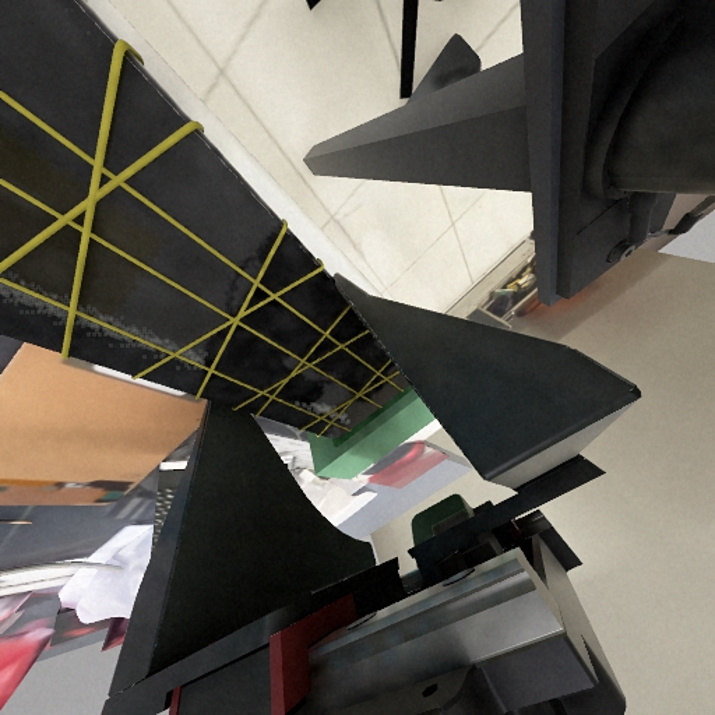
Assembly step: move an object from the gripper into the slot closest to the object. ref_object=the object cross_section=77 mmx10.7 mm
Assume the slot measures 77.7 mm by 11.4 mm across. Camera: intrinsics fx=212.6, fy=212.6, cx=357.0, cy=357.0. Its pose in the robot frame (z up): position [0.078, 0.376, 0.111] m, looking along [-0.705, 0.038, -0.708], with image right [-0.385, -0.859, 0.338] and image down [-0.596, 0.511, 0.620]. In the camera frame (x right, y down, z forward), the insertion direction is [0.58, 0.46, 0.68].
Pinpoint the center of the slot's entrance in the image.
(371, 412)
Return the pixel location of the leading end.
(375, 406)
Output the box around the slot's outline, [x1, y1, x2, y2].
[331, 374, 417, 449]
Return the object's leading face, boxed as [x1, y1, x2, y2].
[341, 376, 411, 433]
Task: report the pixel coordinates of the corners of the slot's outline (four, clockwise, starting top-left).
(331, 435), (409, 374), (417, 385), (335, 449)
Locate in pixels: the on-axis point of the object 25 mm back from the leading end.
(354, 393)
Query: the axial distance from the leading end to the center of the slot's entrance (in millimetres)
7.6
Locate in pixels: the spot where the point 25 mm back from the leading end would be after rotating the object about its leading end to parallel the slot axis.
(354, 393)
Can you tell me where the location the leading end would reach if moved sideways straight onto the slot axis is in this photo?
(365, 409)
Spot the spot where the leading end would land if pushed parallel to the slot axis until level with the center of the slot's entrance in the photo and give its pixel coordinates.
(380, 409)
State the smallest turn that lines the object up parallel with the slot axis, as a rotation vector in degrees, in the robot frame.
[0, 0, 0]
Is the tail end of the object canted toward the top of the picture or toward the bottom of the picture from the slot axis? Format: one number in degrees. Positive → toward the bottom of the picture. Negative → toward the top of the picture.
0
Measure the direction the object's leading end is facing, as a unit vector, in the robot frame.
[-0.97, -0.23, 0.00]
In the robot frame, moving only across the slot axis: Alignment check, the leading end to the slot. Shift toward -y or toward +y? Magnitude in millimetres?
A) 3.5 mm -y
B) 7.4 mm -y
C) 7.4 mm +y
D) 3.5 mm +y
C
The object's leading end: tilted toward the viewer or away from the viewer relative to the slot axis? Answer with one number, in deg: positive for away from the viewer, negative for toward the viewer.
0
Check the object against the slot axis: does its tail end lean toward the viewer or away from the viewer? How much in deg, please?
0°
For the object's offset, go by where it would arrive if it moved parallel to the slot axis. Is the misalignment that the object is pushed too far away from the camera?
No
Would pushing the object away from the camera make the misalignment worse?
No
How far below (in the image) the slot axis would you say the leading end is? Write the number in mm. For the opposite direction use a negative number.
-5.3
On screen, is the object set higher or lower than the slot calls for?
higher
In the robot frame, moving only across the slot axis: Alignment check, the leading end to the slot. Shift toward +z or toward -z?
-z
